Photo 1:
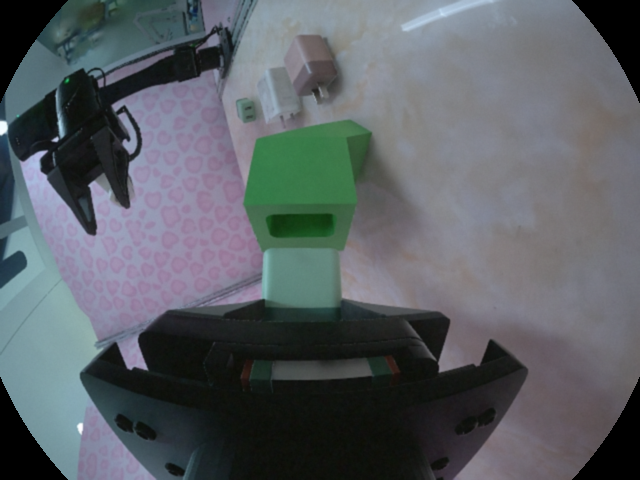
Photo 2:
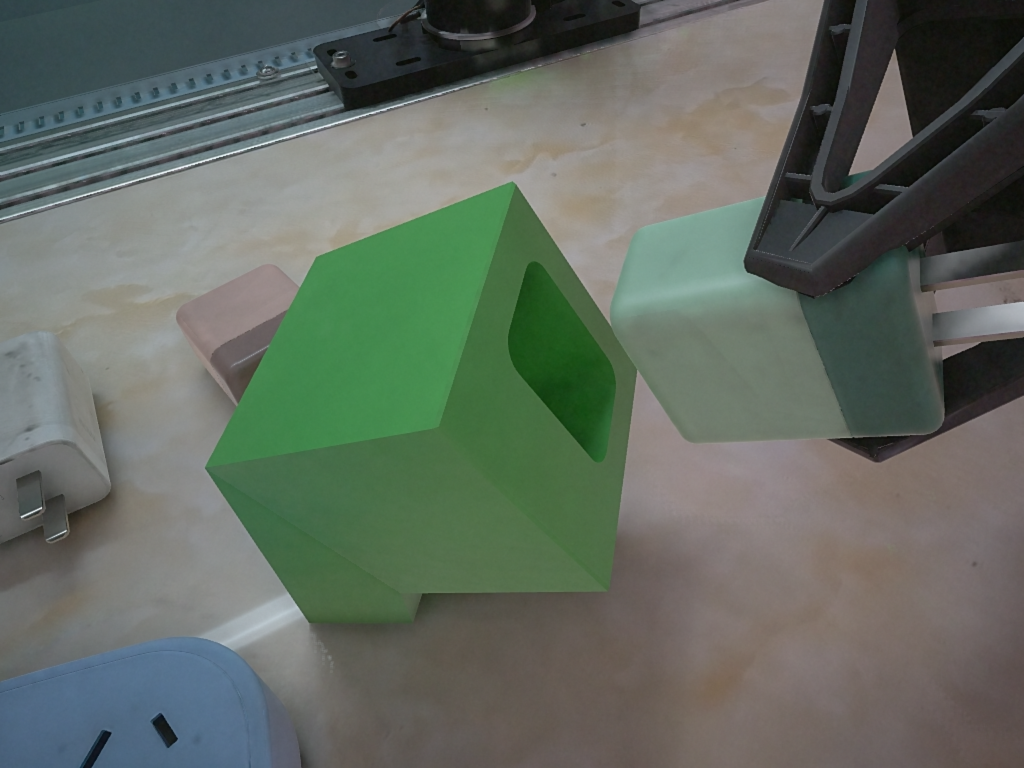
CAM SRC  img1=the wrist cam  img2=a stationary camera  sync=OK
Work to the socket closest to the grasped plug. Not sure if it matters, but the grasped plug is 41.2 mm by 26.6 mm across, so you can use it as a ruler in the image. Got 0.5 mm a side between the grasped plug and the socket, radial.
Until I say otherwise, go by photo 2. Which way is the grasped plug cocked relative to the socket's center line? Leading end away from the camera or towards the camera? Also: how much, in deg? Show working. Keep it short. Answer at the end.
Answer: If it were straight, the grasped plug would be seen about 71° from end-on
It's seen about 66° from end-on
Its tail end leans 71 - 66 = 5° towards the camera, so its leading end points away from the camera
Answer: 5° away

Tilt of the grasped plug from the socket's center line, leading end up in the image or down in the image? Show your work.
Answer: Leading end at (659, 341)
50 mm back along its center line: (960, 299)
If it were straight, that would be at (957, 278)
The difference has a component of 20.6 px down in the image
At about 6.41 px/mm, that's 20.6 / 6.41 = 3.2 mm
Its tail end leans asin(3.2 / 50) = 4° that way, so its leading end points up in the image
Answer: Up

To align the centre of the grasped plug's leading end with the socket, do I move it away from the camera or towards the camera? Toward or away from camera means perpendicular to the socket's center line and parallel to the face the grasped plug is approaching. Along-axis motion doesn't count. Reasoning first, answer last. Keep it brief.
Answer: Photo 2: leading end at (659, 341), socket at (568, 365)
Photo 1: leading end at (301, 254), socket at (301, 226)
Let g be the gap along the axis, d the offset away from photo 2's camera, and s the offset downward in photo 2
s ≈ -1.1 mm
In photo 2 it looks 18.2 mm out along the axis: 0.89 g + 0.45 d = 18.2
In photo 1 it looks 16.1 mm out along the axis: 0.85 g - 0.37 d + 0.37 s = 16.1
Solving: g = 19.9 mm, d = 1.1 mm
Answer: Towards

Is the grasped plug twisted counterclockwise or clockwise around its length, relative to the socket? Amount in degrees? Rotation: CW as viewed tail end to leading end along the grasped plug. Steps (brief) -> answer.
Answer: Across its leading end, its midline runs from (646, 392) to (670, 294)
Matched to the socket, that would run from (646, 394) to (670, 293)
So it's rolled about 2° clockwise
Answer: 2° clockwise
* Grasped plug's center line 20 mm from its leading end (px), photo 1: (301, 289)
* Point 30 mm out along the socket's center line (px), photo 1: (301, 272)
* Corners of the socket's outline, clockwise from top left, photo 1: (264, 214), (337, 213), (333, 236), (270, 237)
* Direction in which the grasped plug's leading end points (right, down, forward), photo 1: [-0.02, -0.92, 0.38]
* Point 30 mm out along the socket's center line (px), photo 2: (709, 336)
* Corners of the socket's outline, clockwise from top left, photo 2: (531, 249), (618, 373), (603, 472), (502, 354)
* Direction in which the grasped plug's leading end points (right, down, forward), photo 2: [-0.80, 0.09, 0.59]
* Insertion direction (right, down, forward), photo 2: [-0.83, 0.17, 0.53]
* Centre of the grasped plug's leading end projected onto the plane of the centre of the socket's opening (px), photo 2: (570, 359)
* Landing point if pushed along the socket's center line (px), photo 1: (301, 225)

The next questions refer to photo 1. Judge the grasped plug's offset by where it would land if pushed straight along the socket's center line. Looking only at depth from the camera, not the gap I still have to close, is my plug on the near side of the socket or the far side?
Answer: It's on the near side.

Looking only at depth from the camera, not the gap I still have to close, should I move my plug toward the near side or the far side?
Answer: Toward the far side.
